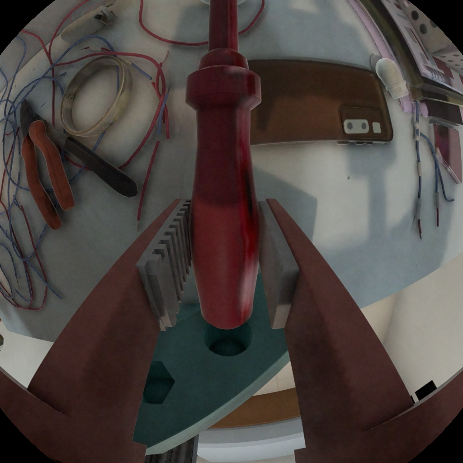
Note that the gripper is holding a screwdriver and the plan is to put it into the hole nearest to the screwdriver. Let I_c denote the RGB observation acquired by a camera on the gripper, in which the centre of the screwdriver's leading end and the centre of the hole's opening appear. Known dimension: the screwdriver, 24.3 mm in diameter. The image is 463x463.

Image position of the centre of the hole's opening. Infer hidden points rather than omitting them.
[227, 334]
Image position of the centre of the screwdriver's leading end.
[226, 315]
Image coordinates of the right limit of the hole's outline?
[252, 333]
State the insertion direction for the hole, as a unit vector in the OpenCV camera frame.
[-0.02, 0.86, 0.51]
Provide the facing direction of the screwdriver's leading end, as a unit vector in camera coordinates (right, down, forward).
[0.00, 0.91, 0.41]
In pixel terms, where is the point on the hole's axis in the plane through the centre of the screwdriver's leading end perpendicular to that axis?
[227, 318]
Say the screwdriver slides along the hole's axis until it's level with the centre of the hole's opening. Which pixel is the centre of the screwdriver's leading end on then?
[226, 331]
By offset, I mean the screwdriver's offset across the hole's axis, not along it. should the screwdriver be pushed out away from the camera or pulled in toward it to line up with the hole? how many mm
pulled in toward the camera, 1.8 mm
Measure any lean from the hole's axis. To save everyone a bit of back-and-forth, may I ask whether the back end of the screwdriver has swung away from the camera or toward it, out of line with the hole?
Away
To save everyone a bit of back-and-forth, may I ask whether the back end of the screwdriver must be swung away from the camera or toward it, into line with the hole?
Toward
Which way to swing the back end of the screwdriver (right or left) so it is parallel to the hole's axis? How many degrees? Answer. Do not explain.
1° right
